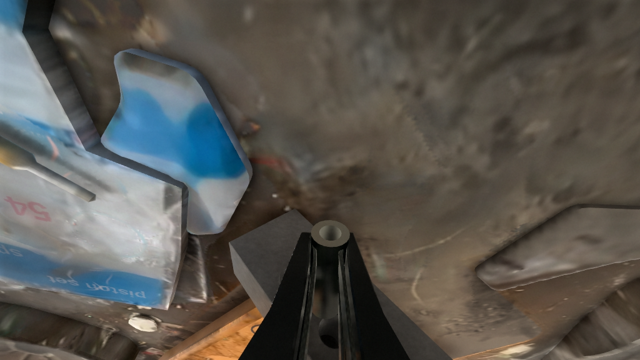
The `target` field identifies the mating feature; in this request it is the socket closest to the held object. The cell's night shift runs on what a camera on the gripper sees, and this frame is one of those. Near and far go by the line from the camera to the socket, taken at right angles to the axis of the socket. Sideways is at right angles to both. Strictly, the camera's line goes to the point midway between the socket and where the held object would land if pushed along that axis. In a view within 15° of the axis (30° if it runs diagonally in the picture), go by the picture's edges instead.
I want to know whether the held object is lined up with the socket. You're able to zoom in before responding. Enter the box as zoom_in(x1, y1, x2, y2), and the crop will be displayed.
zoom_in(230, 180, 410, 360)
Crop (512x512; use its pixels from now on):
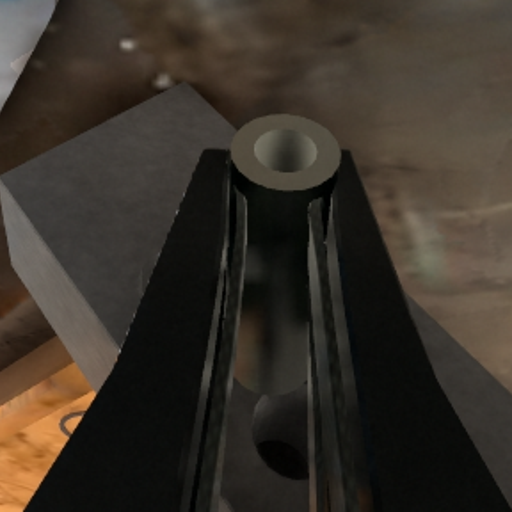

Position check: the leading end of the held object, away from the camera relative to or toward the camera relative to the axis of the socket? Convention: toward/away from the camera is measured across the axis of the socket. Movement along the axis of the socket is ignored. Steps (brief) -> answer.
Leading end at (270, 351), socket at (295, 428)
Gap along the axis ≈ 14.4 mm
Pushed straight in, it lands at (259, 392)
Its miss has a component of 18.5 px away from the camera
Scale that way ≈ 6.27 px/mm
Offset = 18.5 / 6.27 = 3.0 mm
Answer: away

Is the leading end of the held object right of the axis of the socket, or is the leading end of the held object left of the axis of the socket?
left

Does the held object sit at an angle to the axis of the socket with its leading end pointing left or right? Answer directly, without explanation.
right

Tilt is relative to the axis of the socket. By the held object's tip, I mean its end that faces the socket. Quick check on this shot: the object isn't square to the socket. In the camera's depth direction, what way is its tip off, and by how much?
Toward the camera, 5°

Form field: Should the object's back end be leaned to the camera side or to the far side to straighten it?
The back end should be leaned 5° to the camera side.
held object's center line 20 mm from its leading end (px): (276, 266)
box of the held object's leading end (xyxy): [226, 311, 315, 396]
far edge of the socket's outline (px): (308, 385)
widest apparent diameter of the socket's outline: 99 px
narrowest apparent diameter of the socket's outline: 86 px
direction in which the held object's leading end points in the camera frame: [-0.03, 0.86, 0.51]
